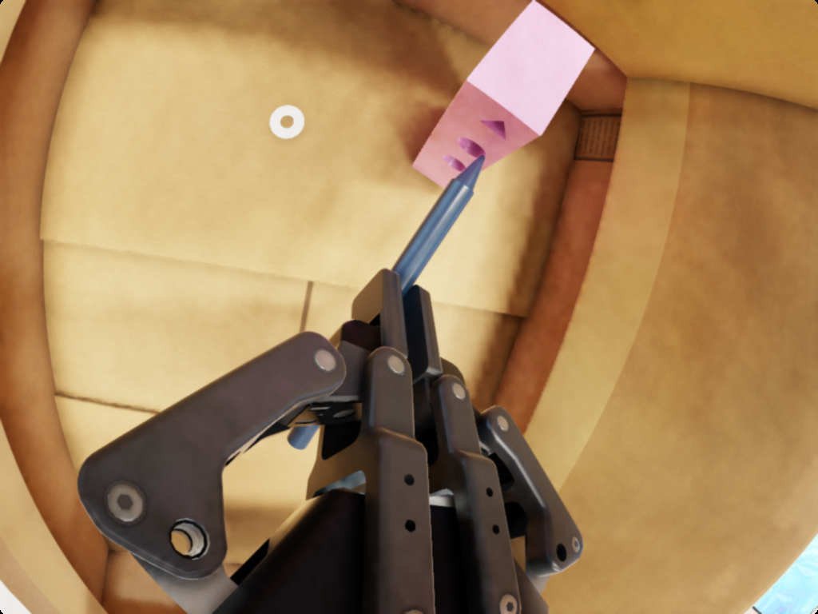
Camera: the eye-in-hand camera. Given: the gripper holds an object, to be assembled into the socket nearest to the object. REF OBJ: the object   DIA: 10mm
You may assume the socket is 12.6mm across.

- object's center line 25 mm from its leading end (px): (446, 210)

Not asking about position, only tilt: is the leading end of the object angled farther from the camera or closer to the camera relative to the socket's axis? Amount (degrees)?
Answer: 6° closer
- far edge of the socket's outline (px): (468, 153)
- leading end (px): (483, 155)
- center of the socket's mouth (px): (472, 148)
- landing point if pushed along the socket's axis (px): (486, 150)

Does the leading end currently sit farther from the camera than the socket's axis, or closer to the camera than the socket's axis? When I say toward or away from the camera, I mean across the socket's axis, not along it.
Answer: closer

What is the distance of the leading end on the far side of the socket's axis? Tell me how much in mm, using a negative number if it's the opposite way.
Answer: -6
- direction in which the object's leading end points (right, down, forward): [0.55, -0.82, -0.17]
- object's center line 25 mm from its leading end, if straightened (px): (447, 209)
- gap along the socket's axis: 2 mm
